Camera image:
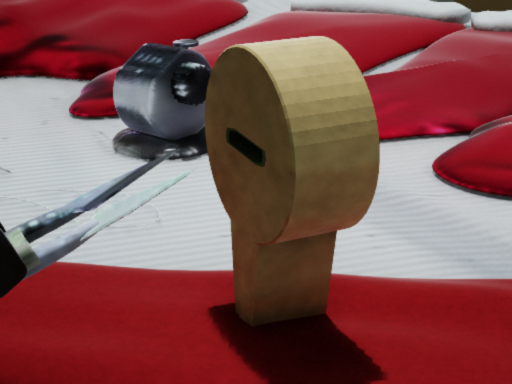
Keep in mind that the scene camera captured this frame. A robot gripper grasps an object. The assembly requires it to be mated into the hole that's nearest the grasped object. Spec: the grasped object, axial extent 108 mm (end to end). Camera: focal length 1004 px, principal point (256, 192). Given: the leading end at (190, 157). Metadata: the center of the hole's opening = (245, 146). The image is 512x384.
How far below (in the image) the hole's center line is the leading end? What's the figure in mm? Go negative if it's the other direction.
0.6
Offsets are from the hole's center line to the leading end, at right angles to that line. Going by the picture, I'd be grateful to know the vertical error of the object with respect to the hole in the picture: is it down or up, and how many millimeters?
Down, 0.6 mm
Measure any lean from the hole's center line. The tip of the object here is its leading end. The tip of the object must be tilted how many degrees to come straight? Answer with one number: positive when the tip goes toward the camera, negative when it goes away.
-10°
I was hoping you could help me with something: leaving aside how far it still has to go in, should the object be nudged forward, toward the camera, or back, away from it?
back
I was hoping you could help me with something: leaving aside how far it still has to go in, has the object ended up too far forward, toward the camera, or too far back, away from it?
forward
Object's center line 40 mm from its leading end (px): (56, 231)
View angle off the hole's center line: 65°
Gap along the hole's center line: 19.8 mm
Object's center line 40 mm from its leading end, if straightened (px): (42, 180)
